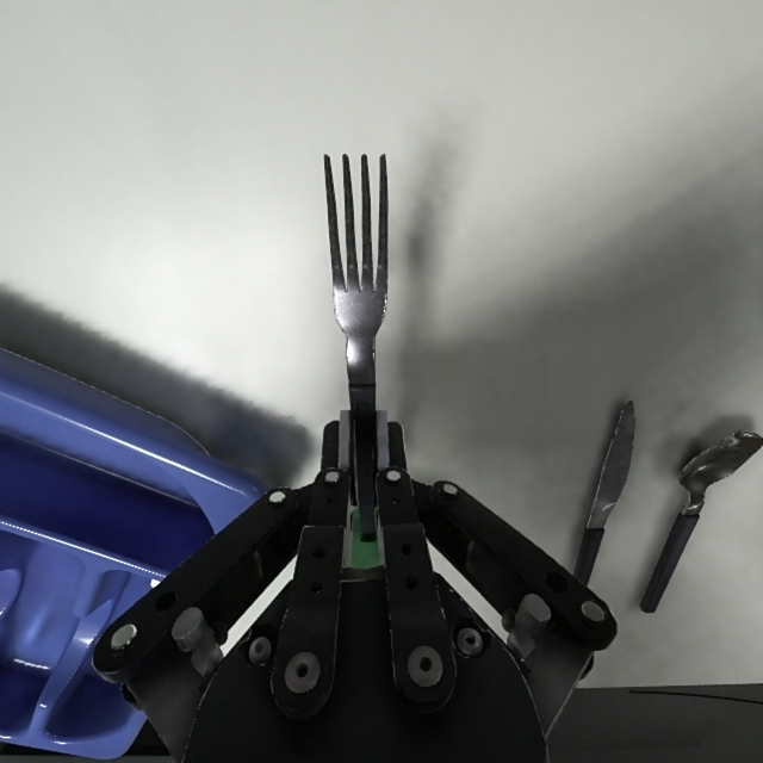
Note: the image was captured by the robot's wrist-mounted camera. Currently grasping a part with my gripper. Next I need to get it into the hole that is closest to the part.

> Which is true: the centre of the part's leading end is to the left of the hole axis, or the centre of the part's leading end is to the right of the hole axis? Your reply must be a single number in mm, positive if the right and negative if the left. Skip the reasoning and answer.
0.2
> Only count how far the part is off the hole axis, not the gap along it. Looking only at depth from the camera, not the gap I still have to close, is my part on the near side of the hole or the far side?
It's on the far side.
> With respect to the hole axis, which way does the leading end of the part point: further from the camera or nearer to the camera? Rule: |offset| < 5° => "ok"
Further
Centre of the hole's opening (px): (367, 536)
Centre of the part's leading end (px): (367, 529)
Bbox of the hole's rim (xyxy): [359, 530, 376, 542]
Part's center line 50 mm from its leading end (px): (365, 476)
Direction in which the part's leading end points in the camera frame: [0.00, 0.81, 0.59]
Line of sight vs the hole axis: 42°
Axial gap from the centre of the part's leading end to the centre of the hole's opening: 1.9 mm
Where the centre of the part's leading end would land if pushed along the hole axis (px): (367, 531)
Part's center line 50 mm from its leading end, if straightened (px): (365, 463)
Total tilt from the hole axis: 12°
